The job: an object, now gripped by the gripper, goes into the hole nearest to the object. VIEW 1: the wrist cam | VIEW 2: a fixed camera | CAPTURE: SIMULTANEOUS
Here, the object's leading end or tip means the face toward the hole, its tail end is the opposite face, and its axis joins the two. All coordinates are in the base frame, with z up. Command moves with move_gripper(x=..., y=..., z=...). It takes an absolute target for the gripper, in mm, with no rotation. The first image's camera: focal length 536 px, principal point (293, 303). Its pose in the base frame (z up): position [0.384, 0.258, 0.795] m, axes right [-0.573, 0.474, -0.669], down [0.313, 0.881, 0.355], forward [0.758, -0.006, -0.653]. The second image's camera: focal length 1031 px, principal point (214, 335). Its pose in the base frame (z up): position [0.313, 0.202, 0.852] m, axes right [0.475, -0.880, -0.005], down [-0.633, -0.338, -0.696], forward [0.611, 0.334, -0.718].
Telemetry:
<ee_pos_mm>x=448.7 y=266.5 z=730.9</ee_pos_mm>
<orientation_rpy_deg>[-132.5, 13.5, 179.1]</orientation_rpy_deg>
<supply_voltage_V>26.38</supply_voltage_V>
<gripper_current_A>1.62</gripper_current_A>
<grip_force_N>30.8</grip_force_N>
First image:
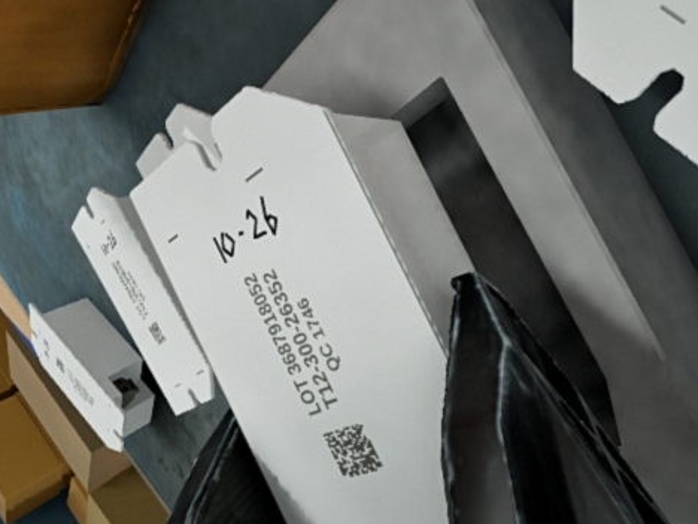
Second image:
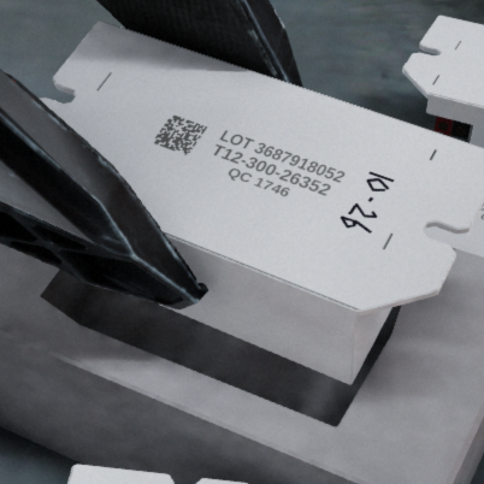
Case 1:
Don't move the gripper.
move_gripper(x=448.7, y=266.5, z=730.9)

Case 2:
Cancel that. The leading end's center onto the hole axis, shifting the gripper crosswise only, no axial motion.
move_gripper(x=441.6, y=267.5, z=730.9)
